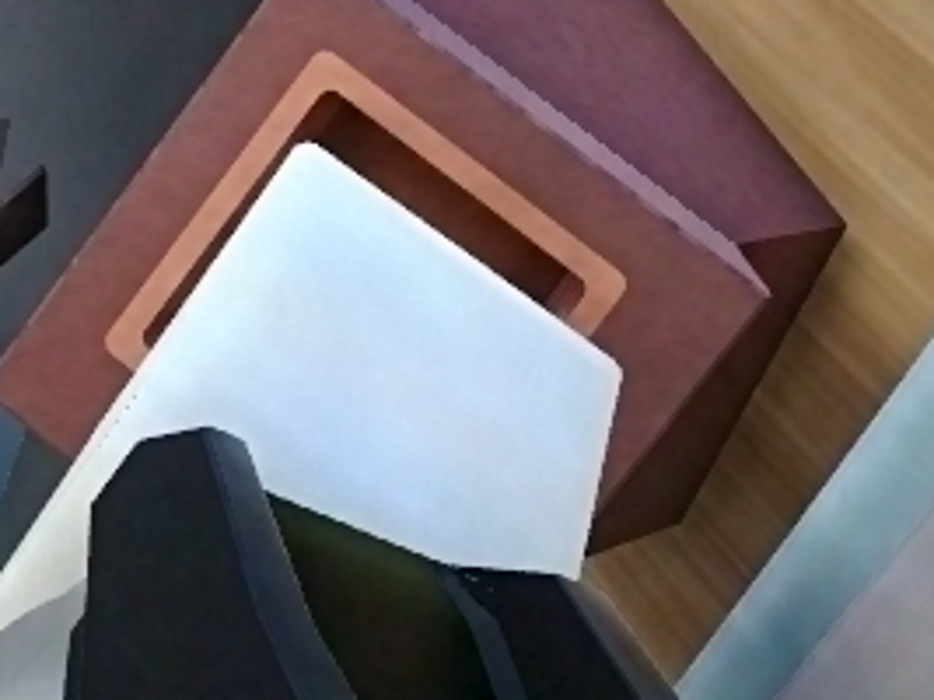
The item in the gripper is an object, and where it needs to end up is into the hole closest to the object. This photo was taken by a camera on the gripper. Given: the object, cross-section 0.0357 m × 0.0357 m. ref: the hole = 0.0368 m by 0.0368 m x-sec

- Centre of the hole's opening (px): (360, 314)
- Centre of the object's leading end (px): (356, 395)
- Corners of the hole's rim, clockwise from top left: (327, 84), (592, 286), (392, 542), (136, 341)
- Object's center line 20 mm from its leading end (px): (317, 482)
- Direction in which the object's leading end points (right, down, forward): [0.14, -0.16, 0.98]
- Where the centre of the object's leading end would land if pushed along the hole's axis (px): (393, 331)
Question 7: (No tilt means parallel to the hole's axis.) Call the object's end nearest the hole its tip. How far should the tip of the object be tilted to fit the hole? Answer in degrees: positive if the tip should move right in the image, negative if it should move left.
-2°
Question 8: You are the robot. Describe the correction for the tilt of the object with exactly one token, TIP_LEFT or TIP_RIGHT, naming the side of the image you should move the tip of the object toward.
TIP_LEFT
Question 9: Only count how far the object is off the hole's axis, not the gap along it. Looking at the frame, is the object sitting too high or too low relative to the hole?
Too low
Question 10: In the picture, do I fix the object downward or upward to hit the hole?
Fix it upward in the picture.
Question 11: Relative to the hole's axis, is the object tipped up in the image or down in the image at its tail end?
Down
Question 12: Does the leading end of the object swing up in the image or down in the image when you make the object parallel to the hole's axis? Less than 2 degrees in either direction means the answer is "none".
Down
